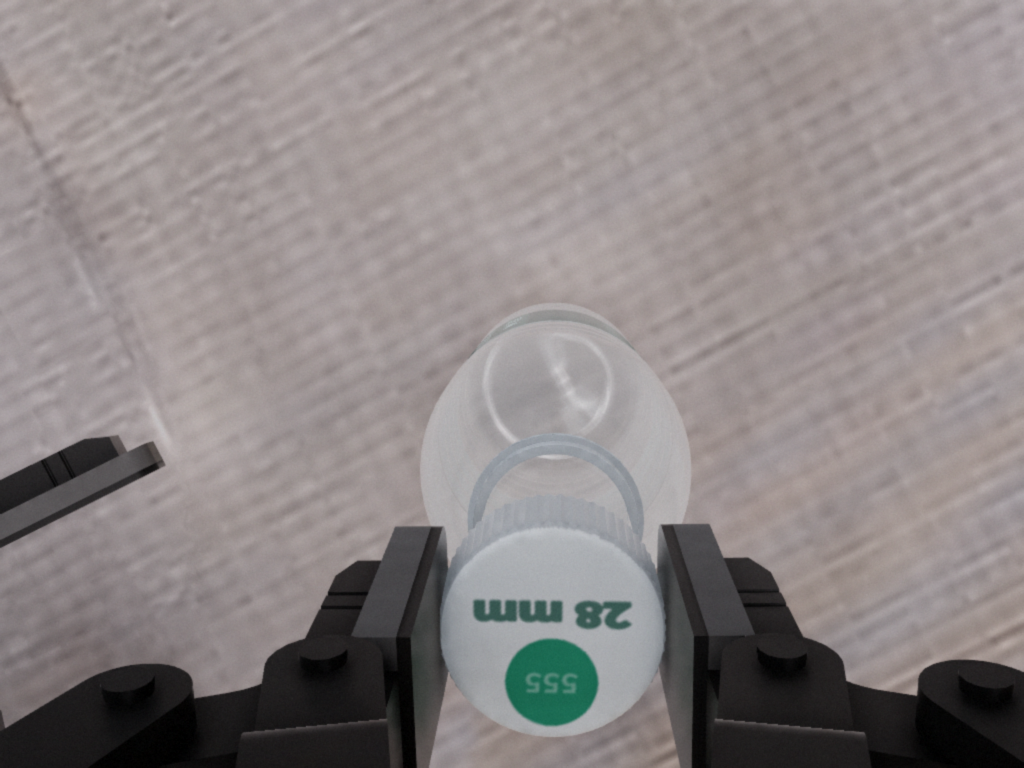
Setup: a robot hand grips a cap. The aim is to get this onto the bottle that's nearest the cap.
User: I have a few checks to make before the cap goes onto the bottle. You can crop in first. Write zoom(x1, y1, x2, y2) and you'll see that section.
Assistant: zoom(340, 370, 690, 720)
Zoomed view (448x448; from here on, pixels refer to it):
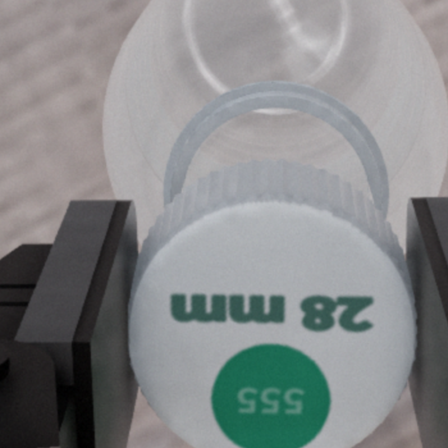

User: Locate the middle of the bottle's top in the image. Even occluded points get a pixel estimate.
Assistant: (276,222)

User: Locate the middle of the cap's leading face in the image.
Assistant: (271,290)

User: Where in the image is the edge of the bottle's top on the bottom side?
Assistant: (275,321)

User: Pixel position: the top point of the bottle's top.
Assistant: (276,122)

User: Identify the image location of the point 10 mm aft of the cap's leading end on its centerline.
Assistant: (271,324)

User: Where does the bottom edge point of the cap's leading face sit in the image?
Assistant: (270,420)

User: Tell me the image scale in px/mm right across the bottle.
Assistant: 7.7

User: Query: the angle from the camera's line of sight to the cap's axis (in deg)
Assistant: 20.2

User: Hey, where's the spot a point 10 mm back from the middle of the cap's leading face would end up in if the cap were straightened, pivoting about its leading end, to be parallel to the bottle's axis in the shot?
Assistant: (271,317)

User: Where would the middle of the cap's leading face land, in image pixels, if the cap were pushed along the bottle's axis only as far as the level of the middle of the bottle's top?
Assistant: (270,234)

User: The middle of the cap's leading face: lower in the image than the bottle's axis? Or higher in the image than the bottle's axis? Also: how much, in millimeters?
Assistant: 2 mm lower

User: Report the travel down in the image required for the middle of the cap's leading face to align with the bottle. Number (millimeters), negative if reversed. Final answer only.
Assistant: -2

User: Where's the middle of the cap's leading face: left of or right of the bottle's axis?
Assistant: left

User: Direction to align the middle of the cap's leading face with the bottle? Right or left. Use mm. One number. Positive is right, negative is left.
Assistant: +1

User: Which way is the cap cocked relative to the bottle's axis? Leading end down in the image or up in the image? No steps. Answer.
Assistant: up

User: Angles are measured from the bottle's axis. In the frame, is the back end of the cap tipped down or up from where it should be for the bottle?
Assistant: down
